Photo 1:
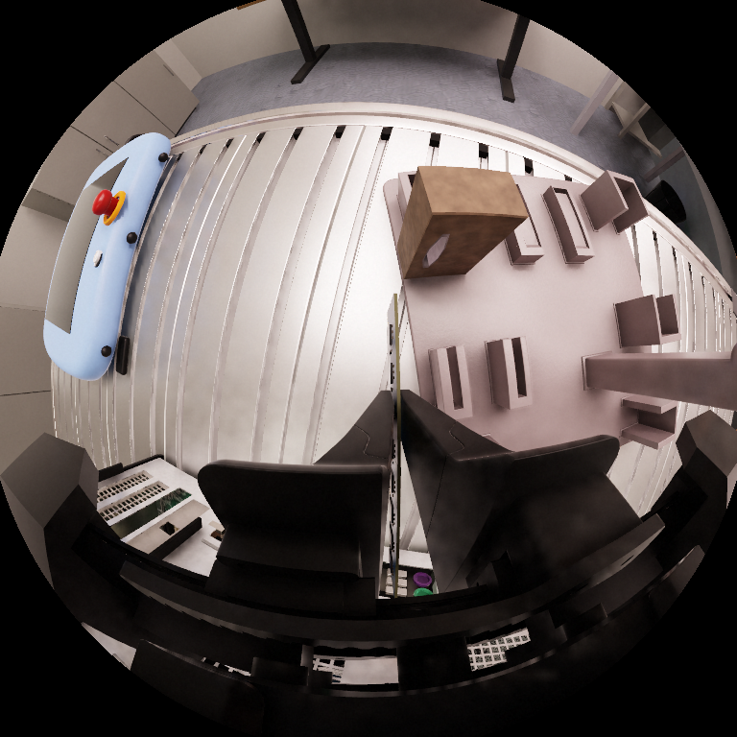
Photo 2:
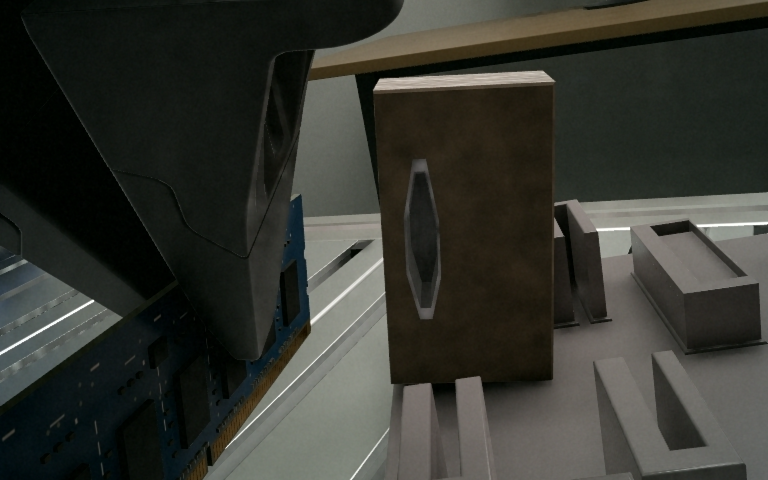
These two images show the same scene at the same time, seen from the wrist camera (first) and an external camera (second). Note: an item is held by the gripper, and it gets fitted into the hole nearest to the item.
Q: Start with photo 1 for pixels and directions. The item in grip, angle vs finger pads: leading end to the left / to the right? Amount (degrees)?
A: 0°
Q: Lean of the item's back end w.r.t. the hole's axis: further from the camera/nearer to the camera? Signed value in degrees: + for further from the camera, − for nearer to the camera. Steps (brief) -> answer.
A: If it were straight, the item would be seen about 78° from end-on
It's seen about 74° from end-on
Its back end leans 78 - 74 = 4° nearer to the camera, so its leading end points further from the camera
Final answer: -4
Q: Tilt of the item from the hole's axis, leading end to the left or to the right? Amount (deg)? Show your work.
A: Leading end at [391, 303]
50 mm back along its center line: [394, 425]
If it were straight, that would be at [408, 422]
The difference has a component of 13.3 px to the left
At about 2.4 px/mm, that's 13.3 / 2.4 = 5.5 mm
Its back end leans asin(5.5 / 50) = 6° that way, so its leading end points to the right
Final answer: Right, 6°
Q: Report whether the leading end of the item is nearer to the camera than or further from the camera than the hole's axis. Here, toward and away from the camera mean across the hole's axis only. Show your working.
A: Photo 1: leading end at [391, 303], hole at [434, 253]
Photo 2: leading end at [303, 264], hole at [422, 241]
Let g be the gap along the axis, d the offset away from photo 1's camera, and s the offset to the right in photo 1
s ≈ -22.7 mm
In photo 1 it looks 17.0 mm out along the axis: 0.93 g + 0.37 d + 0.04 s = 17.0
In photo 2 it looks 6.0 mm out along the axis: 0.31 g + 0.9 d - 0.31 s = 6.0
Solving: g = 22.8 mm, d = -9.0 mm
Final answer: Nearer
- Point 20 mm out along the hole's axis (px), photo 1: [443, 294]
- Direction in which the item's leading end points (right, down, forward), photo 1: [-0.02, -1.00, 0.03]
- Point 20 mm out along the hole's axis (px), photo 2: [420, 270]
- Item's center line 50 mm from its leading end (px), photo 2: [209, 361]
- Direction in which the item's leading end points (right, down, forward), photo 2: [0.19, -0.26, 0.95]
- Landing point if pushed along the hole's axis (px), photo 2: [318, 231]
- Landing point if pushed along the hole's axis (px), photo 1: [382, 254]
